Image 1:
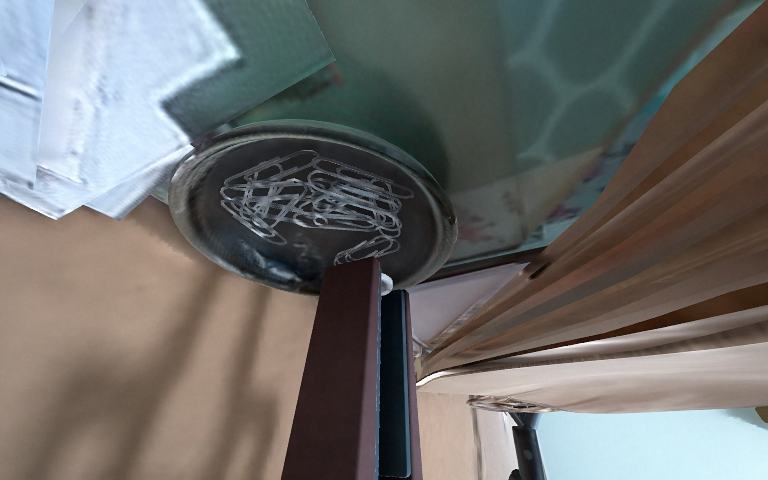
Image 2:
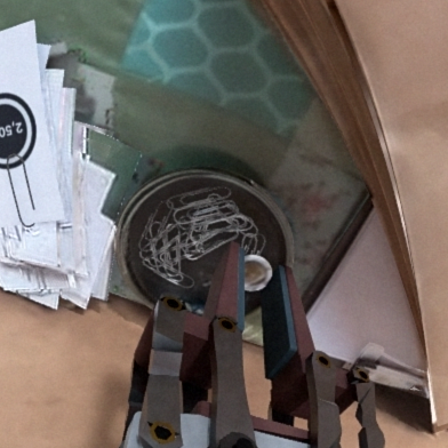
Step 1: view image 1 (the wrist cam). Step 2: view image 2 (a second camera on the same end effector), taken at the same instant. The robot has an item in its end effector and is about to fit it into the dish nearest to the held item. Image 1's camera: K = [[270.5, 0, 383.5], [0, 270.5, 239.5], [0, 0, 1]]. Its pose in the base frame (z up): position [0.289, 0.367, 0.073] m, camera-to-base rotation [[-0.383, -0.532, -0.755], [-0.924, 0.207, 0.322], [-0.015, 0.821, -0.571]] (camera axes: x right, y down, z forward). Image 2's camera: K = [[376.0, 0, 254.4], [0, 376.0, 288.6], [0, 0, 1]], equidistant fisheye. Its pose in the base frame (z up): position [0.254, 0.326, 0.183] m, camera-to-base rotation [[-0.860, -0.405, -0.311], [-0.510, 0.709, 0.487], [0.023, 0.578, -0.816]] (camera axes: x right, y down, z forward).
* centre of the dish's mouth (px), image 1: [323, 247]
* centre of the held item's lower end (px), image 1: [368, 282]
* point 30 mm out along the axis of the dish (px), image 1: [308, 335]
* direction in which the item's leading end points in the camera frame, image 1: [0.01, -0.81, 0.58]
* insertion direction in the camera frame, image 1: [0.01, -0.82, 0.57]
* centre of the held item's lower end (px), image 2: [251, 272]
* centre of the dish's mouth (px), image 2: [203, 256]
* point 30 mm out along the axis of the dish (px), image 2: [196, 292]
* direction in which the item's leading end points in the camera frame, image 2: [-0.02, -0.56, 0.83]
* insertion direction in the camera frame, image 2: [-0.02, -0.58, 0.82]
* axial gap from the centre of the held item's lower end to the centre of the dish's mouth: 3 mm
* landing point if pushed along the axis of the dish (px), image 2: [251, 268]
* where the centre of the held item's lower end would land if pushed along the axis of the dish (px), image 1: [368, 275]
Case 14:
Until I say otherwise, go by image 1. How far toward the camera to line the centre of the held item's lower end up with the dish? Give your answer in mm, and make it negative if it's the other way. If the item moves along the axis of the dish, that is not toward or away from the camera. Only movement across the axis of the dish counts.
18
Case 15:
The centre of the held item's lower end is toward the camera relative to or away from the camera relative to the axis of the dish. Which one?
away
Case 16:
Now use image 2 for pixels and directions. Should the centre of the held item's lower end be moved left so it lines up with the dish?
yes
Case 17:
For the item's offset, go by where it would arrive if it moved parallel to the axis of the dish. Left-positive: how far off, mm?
-25 mm
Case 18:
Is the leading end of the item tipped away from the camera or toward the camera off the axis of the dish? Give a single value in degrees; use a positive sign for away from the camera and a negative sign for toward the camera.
0.9
